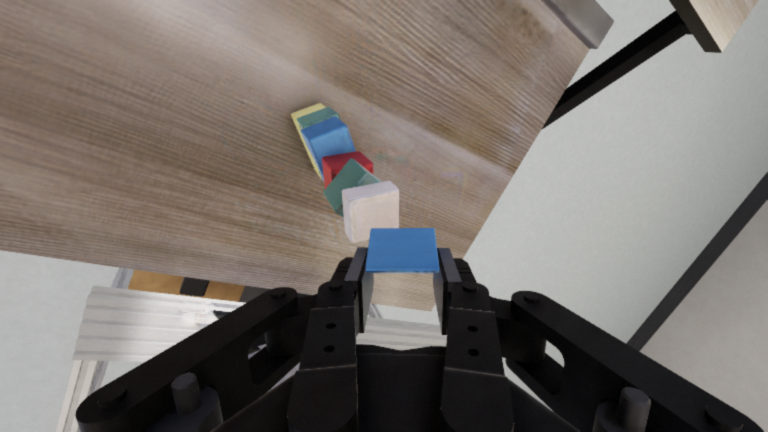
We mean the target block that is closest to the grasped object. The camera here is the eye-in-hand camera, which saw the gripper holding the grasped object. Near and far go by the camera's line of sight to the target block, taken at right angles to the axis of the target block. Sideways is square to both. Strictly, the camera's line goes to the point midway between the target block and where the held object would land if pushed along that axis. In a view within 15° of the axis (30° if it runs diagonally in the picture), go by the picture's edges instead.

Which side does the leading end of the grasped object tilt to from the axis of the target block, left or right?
right

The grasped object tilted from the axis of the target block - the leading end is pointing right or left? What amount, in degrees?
24.5° right

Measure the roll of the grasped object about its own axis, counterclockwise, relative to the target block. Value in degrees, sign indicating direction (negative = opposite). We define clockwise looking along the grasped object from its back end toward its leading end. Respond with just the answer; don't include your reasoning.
+2.2

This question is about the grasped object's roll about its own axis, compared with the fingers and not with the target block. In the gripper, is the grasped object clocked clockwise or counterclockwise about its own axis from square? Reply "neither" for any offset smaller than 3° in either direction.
neither

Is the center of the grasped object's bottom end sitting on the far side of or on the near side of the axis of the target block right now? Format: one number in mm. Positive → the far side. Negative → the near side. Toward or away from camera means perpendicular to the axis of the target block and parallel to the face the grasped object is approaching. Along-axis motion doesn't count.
-0.1

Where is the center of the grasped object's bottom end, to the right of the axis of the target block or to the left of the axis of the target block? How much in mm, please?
0.2 mm right

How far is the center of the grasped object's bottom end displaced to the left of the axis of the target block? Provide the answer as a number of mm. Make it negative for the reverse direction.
-0.2

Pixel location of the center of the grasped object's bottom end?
(403, 250)

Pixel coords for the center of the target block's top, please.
(375, 217)

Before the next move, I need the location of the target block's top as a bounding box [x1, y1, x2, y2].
[348, 189, 400, 244]

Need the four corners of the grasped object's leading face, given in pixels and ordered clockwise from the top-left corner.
(370, 226), (434, 226), (432, 271), (374, 271)

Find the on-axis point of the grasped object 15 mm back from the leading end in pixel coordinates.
(402, 271)

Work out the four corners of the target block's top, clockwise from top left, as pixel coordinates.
(348, 199), (400, 189), (400, 232), (351, 244)

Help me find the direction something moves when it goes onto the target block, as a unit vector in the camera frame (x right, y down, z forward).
[-0.39, -0.44, 0.81]

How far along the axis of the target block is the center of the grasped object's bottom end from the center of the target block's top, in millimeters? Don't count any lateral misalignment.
36.2 mm

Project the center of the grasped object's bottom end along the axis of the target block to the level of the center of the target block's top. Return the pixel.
(375, 216)
